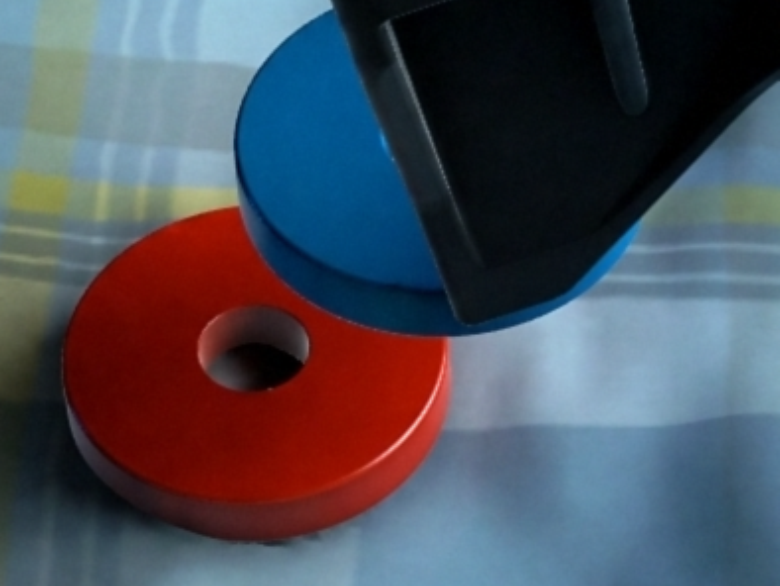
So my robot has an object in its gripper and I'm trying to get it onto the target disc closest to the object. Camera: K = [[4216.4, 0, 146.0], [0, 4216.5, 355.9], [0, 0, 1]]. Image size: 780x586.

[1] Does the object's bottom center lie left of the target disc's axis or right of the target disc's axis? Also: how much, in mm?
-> Right, 23 mm
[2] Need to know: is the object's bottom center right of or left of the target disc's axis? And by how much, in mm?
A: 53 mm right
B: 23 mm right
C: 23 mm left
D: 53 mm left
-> B
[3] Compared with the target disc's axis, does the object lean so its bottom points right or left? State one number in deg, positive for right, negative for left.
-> -1
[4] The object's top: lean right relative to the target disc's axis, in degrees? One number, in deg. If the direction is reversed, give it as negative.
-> 1
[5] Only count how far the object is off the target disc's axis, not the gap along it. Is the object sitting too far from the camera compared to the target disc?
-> No
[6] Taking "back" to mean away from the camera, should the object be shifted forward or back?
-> back
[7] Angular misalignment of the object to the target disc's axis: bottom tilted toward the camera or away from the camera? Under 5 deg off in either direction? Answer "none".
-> none
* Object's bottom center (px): (442, 180)
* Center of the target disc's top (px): (253, 347)
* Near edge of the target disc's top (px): (264, 503)
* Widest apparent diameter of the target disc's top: 389 px
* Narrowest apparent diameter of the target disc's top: 299 px
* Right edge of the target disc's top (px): (449, 330)
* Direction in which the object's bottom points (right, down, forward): [0.08, 0.62, 0.78]
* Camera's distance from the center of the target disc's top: 48.8 cm
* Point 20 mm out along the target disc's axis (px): (240, 234)
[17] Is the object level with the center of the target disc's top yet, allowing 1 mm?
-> No
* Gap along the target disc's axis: 29 mm
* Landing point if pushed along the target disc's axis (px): (452, 350)
